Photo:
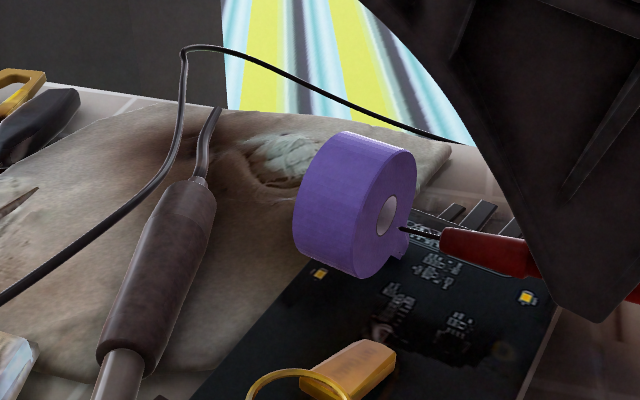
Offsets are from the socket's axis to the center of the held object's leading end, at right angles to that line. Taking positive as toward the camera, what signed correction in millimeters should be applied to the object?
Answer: +5.3 mm

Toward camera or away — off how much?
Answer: 5.3 mm away from the camera.

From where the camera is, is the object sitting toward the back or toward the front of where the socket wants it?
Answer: back

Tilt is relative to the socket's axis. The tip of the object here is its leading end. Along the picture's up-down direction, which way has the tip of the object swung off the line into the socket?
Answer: Downward

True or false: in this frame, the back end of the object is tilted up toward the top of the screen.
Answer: True

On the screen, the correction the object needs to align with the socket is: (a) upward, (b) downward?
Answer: (a) upward

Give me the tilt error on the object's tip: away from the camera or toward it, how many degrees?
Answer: Toward the camera, 4°

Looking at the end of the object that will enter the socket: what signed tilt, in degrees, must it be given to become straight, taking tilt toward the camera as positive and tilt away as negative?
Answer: -4°
